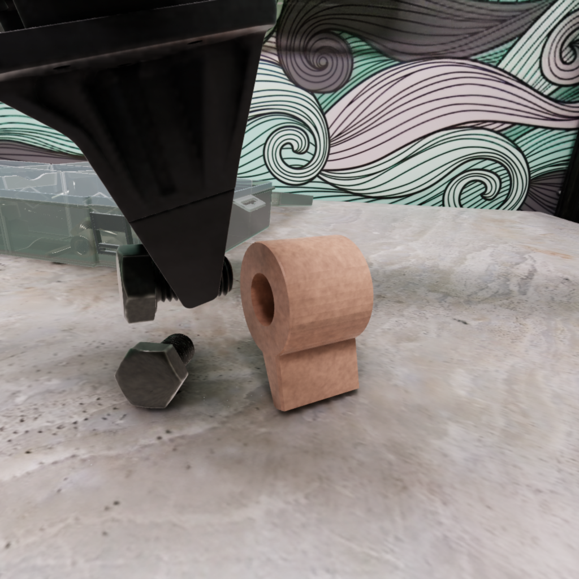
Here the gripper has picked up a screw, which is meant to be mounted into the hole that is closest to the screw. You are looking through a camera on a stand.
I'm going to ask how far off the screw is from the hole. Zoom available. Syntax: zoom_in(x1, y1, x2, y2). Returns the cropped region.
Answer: zoom_in(100, 150, 320, 370)
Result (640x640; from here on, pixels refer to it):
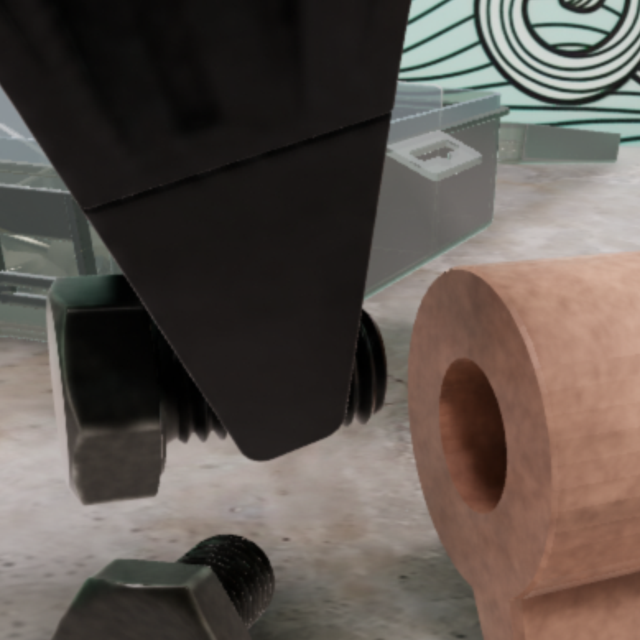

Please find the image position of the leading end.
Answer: (371, 364)

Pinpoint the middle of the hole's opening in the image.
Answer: (471, 436)

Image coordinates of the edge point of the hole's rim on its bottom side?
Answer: (482, 514)

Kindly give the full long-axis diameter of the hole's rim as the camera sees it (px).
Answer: 158 px

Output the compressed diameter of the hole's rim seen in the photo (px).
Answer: 64 px

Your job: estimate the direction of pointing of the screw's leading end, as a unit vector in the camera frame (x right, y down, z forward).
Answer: [0.90, -0.10, 0.43]

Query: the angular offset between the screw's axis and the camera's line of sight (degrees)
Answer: 73.1°

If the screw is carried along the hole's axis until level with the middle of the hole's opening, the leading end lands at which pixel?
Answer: (466, 353)

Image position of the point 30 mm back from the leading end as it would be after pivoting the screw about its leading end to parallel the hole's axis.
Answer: (99, 397)

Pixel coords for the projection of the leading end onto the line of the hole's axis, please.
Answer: (377, 450)

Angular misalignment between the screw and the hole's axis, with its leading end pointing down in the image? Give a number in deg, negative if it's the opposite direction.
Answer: +2.0

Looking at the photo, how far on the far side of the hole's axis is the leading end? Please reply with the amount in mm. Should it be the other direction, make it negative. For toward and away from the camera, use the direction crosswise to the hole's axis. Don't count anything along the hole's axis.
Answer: -2.2

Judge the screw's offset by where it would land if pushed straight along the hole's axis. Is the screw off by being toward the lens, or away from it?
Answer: Toward the lens, 2.2 mm.

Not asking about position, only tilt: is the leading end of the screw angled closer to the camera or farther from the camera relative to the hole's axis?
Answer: Closer

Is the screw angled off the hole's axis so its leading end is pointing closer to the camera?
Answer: Yes
